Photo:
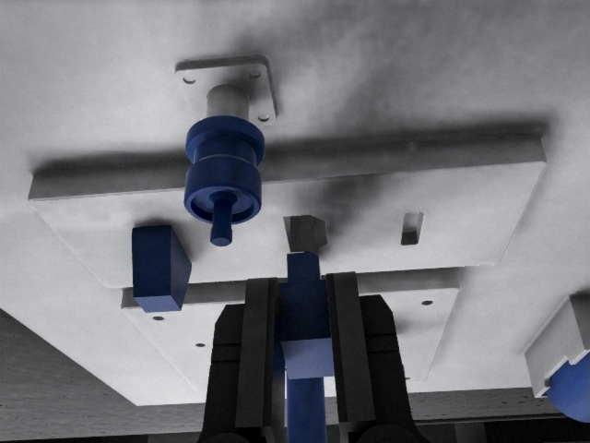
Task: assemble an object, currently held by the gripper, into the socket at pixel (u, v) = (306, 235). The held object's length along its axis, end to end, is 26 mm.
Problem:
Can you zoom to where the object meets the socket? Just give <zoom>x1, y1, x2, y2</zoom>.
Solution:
<zoom>230, 180, 440, 390</zoom>
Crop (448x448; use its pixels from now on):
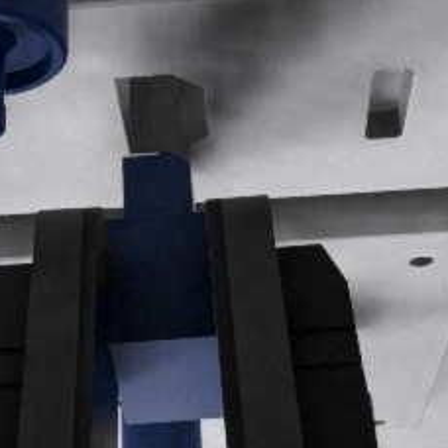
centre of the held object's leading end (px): (161, 192)
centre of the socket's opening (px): (163, 117)
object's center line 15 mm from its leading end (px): (166, 297)
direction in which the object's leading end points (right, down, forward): [-0.03, -0.78, 0.63]
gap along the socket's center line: 4.9 mm
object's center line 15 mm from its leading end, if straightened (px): (165, 305)
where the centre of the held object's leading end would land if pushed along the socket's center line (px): (159, 157)
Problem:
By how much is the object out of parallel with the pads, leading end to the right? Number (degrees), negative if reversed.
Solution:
0
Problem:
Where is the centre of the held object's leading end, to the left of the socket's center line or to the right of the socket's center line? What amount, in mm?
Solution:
0.6 mm left
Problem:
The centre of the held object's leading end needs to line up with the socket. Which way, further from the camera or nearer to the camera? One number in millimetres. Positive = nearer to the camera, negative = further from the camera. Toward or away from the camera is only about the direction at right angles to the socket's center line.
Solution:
10.4
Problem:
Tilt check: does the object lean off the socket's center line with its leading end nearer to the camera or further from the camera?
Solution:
further
